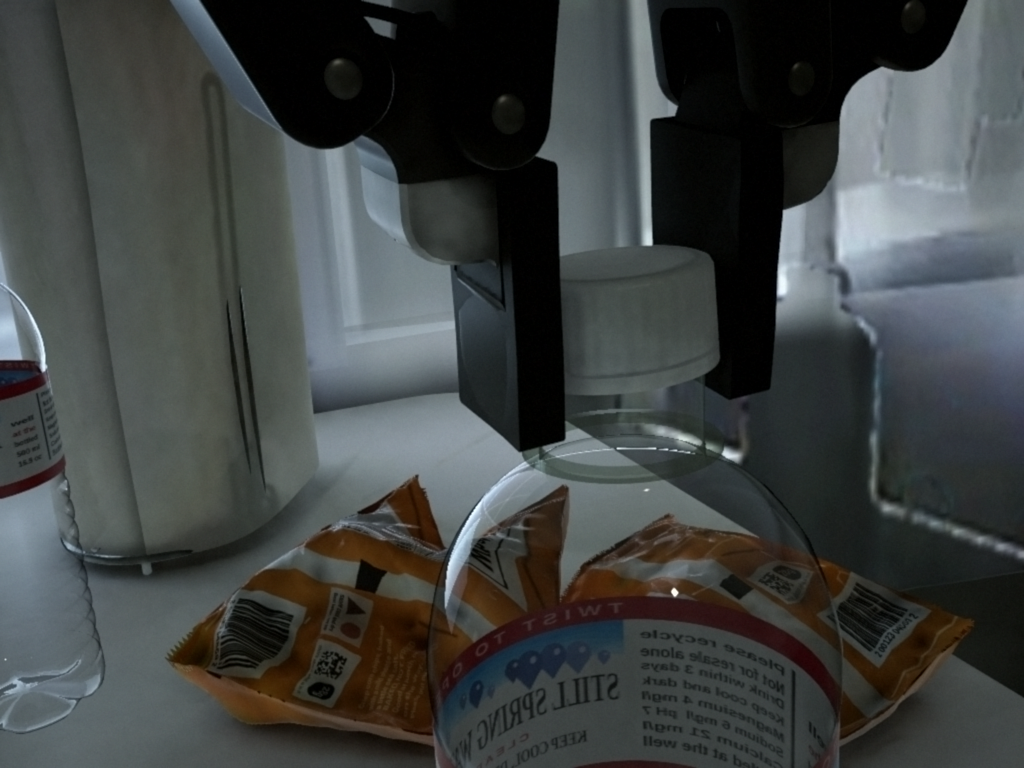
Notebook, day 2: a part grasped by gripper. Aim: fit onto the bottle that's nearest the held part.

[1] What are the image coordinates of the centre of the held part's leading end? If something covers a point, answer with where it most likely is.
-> (619, 363)
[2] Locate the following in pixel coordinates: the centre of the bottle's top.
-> (621, 437)
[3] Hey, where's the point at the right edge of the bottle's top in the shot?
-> (724, 433)
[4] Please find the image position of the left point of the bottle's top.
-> (520, 440)
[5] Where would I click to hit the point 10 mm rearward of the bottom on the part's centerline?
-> (614, 295)
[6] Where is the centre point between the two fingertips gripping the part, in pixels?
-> (617, 400)
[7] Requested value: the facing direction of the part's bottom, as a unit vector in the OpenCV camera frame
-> [0.10, 0.95, 0.29]
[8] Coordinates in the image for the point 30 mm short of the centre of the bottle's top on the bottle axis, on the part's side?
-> (613, 233)
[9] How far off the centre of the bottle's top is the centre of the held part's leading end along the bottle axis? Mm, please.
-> 11 mm
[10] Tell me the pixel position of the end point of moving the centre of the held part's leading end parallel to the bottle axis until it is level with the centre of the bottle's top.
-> (622, 438)
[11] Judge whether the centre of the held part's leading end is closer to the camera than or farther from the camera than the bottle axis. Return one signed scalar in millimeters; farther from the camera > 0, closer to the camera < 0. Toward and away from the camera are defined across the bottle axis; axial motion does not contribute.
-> 0
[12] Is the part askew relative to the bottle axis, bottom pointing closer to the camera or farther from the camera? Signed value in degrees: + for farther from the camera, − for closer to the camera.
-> 1
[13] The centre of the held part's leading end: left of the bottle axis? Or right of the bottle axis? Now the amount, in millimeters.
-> 0 mm
